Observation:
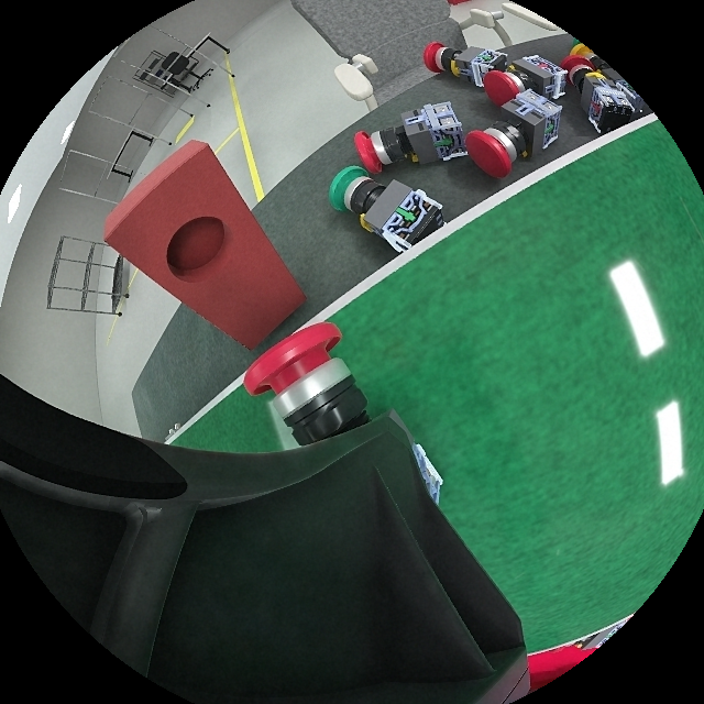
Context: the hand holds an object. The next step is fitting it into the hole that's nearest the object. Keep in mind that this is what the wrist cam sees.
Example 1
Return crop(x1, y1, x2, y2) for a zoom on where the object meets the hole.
crop(20, 170, 320, 470)
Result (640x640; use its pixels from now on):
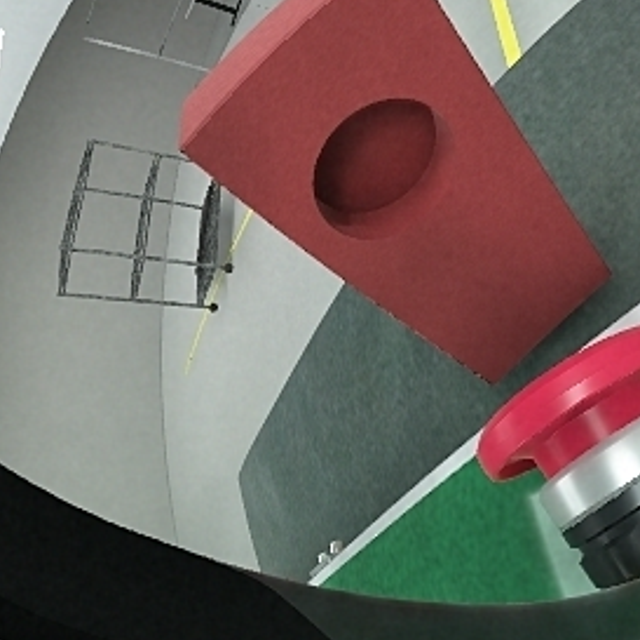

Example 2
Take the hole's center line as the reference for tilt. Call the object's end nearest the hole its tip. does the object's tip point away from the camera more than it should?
no

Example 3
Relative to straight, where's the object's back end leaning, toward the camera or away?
It's leaning away from the camera.

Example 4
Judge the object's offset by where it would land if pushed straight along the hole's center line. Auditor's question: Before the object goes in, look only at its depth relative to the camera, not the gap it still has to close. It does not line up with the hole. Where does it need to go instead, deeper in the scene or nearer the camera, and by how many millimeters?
Nearer the camera, 1.8 mm

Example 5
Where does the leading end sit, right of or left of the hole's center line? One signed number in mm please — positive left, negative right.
-3.3

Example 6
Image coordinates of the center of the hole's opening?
(386, 172)

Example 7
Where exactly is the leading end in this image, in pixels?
(566, 379)

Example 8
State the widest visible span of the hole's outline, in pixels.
157 px

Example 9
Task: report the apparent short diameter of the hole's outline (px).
126 px

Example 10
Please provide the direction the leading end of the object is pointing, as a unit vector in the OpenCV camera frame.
[-0.56, -0.82, 0.07]

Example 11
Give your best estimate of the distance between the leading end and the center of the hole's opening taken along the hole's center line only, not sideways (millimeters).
83.7 mm

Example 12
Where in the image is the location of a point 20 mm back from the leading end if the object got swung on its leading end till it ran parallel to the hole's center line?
(639, 465)

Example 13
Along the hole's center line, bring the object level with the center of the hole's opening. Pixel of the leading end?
(400, 168)

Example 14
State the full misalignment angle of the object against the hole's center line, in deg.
20.4 degrees
